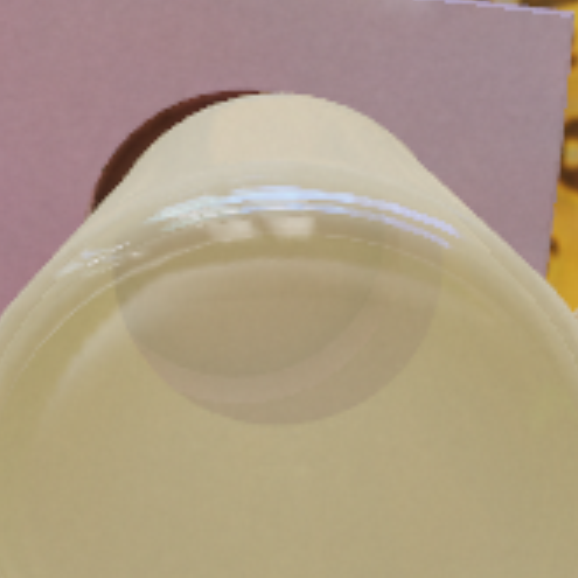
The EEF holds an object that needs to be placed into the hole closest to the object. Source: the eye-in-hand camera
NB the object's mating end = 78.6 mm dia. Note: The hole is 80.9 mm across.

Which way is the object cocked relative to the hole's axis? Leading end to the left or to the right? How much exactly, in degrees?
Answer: Right, 4.5°
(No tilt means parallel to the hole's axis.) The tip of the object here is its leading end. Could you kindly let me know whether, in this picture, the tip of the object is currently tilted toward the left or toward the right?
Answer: The tip is tilted toward the right.
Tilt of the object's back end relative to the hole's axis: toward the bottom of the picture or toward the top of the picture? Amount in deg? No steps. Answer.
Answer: Up, 0.2°
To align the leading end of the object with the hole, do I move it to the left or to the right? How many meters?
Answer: Left, 0.0065 m
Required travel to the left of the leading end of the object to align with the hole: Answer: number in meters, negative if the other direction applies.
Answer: 0.0065
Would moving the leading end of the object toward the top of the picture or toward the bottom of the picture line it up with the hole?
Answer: Down
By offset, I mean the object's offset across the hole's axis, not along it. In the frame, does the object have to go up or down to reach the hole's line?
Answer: It has to go down in the frame.
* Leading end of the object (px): [277, 269]
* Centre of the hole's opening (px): [242, 251]
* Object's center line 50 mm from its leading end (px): [280, 329]
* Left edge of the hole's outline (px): [80, 252]
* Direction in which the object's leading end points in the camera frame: [-0.03, -0.05, 1.00]
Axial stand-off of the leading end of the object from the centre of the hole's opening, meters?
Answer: Can't tell exactly from nearly end-on: probably 0.0110 to 0.0370 m. A side view would help.
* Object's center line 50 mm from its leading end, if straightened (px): [303, 329]
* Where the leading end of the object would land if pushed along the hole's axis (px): [267, 245]
